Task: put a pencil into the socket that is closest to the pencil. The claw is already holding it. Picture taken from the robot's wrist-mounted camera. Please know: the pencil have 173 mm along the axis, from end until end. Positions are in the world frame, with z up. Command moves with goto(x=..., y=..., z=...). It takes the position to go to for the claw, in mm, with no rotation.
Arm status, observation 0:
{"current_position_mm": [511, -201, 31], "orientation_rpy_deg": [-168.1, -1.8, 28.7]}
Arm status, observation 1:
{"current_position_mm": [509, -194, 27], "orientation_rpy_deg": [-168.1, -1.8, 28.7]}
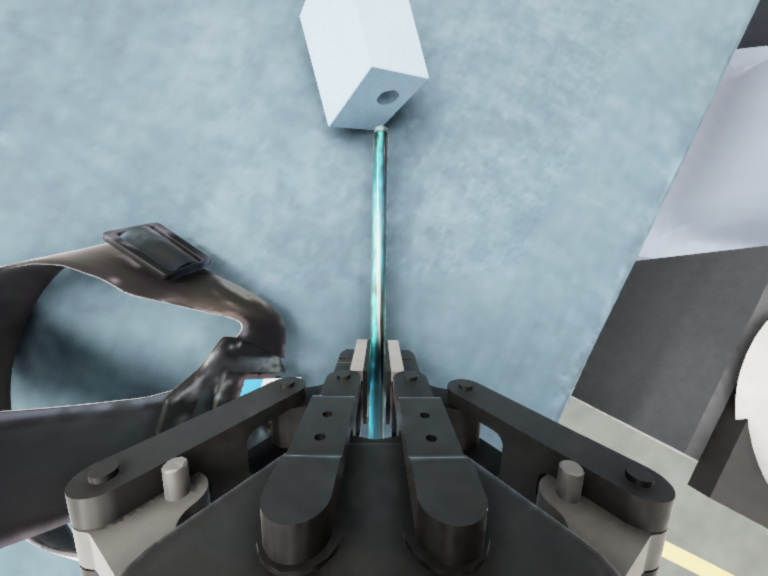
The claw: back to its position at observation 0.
goto(x=511, y=-201, z=31)
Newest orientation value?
[-168.1, -1.8, 28.7]
